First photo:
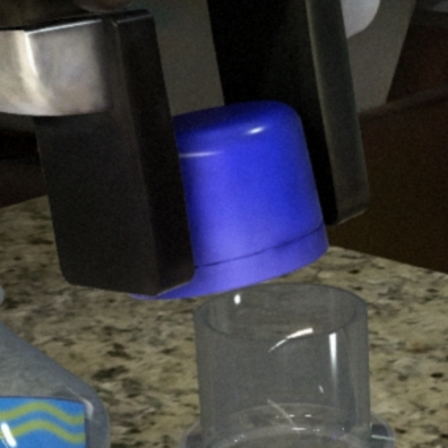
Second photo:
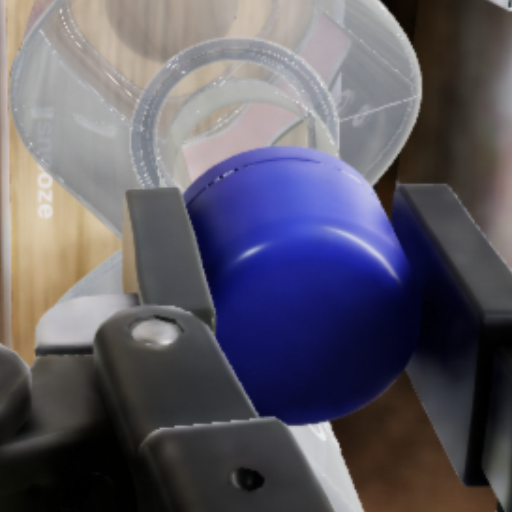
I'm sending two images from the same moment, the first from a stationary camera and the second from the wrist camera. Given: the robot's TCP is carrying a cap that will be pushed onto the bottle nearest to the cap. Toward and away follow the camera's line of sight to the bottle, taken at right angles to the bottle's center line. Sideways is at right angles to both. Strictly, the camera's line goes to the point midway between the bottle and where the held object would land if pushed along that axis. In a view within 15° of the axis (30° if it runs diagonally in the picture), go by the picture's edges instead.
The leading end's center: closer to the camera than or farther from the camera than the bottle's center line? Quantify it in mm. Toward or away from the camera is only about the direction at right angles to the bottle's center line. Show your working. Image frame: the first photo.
The first photo: leading end at x=226, y=268, bottle at x=280, y=311
The second photo: leading end at x=274, y=245, bottle at x=250, y=177
Let g be the gap along the axis, d the offset away from the first photo's camera, and s the offset to the right in the first photo
s ≈ -7.4 mm
In the first photo it looks 6.6 mm out along the axis: 0.94 g + 0.35 d + 0.01 s = 6.6
In the second photo it looks -0.8 mm across the axis (right is positive): -0.92 d - 0.38 s = -0.8
Solving: g = 5.6 mm, d = 3.9 mm
Answer: 3.9 mm farther
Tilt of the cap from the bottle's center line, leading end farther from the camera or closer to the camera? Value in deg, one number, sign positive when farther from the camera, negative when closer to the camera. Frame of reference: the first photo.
-7
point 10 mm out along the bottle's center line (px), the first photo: x=277, y=245
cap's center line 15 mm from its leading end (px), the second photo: x=294, y=305
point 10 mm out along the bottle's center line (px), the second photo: x=260, y=198
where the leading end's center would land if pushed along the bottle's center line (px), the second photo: x=268, y=231
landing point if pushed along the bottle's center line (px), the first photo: x=229, y=304
